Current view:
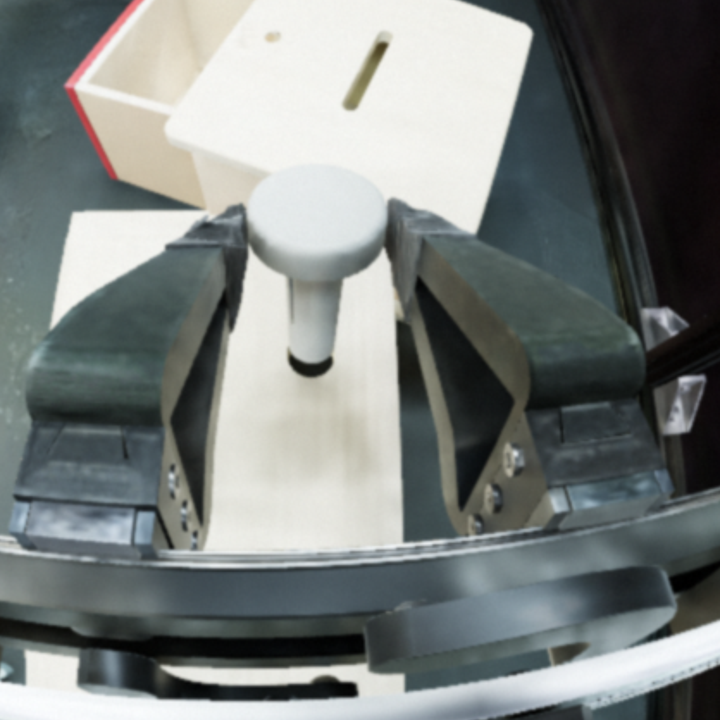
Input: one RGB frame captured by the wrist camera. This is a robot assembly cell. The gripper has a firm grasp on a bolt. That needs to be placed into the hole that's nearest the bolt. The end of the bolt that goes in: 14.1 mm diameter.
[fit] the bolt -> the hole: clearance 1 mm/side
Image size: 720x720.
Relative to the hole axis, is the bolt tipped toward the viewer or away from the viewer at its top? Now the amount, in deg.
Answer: 20 degrees away
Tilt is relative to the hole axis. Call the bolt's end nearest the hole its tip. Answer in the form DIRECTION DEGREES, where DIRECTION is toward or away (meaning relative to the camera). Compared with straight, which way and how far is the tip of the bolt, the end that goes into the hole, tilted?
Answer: toward 20
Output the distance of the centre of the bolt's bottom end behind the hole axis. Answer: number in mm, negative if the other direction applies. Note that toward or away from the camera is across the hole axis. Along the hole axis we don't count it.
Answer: -4.0
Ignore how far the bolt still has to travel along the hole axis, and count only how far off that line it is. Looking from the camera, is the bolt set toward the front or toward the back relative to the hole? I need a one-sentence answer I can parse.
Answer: It is set toward the front.
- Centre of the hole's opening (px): (311, 354)
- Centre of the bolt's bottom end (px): (311, 345)
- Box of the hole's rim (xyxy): [287, 331, 334, 377]
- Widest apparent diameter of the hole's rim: 48 px
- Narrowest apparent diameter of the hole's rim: 45 px
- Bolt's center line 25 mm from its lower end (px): (314, 289)
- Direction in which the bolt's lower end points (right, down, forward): [-0.04, 0.72, 0.69]
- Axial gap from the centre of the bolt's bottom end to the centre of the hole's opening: 23.5 mm
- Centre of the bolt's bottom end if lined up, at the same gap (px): (311, 333)
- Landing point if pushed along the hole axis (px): (311, 365)
